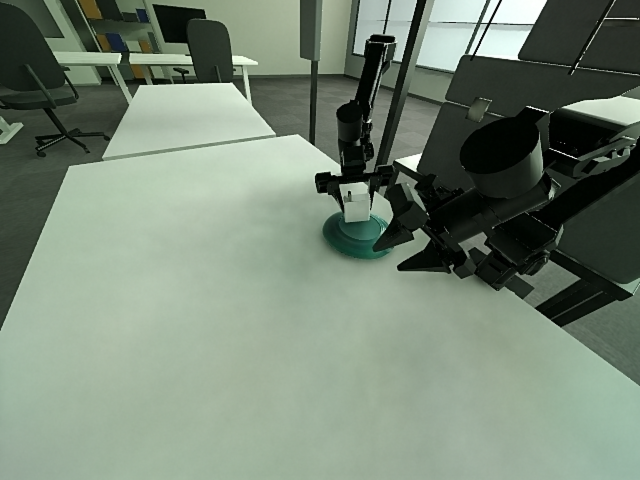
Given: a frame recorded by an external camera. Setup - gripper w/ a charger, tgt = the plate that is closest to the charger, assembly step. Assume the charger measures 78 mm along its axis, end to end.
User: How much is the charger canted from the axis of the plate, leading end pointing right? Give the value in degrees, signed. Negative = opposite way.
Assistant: 9
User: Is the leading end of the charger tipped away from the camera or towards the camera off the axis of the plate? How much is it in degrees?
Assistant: Away, 6°
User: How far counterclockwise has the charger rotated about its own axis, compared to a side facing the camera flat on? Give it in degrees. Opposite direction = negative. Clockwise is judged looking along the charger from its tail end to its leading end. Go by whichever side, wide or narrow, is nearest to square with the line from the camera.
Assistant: 8
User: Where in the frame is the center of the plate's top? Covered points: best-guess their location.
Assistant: [359, 225]
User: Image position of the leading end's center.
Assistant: [356, 218]
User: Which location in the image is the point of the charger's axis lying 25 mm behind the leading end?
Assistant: [356, 210]
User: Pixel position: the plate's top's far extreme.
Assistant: [362, 212]
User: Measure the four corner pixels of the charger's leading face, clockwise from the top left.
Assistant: [344, 215], [367, 213], [369, 220], [345, 222]
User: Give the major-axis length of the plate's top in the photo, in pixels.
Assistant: 47 px
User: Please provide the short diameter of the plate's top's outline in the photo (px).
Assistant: 29 px
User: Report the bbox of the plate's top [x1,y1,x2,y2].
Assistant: [336, 211, 382, 241]
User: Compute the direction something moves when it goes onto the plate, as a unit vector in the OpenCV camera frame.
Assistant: [-0.06, 0.71, 0.70]
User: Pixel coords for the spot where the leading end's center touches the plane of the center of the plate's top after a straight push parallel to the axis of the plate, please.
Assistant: [355, 220]
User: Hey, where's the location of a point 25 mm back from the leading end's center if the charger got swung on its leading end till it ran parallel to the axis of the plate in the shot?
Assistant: [358, 209]
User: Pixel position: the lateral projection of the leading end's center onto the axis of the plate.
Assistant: [359, 222]
